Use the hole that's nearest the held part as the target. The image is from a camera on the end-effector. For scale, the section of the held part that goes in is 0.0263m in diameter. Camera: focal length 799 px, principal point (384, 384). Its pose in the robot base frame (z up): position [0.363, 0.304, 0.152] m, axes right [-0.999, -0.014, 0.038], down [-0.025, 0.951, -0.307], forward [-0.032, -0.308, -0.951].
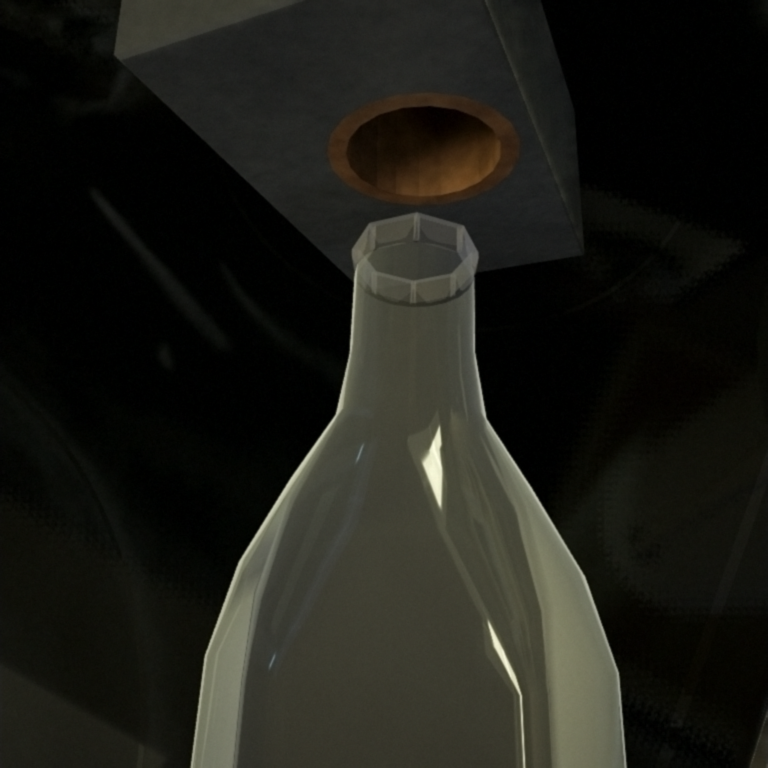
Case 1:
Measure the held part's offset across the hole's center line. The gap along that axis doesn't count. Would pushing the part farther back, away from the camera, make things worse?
Yes
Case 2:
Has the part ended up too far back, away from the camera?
Yes
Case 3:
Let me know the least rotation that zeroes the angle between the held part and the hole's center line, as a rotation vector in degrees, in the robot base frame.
[-7, 0, 2]
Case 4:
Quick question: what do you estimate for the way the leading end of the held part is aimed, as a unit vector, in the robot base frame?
[-0.03, -0.99, -0.12]
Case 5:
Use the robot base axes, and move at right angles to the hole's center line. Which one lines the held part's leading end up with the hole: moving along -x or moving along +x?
-x
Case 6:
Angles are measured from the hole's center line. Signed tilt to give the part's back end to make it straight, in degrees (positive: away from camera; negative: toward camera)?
+7°
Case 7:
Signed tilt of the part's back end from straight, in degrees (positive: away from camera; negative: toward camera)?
-7°
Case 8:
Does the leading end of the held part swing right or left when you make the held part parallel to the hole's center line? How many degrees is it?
left, 1°
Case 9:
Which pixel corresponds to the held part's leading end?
(415, 250)
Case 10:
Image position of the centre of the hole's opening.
(423, 155)
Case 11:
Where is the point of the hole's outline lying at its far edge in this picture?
(422, 196)
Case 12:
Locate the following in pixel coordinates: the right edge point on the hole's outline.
(501, 154)
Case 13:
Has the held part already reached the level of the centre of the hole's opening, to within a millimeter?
no
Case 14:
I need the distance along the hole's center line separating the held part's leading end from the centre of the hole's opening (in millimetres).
16.0 mm
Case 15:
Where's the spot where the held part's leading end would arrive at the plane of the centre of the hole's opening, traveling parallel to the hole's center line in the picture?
(415, 182)
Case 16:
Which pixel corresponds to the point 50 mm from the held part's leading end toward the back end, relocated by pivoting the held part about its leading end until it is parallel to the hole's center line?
(414, 494)
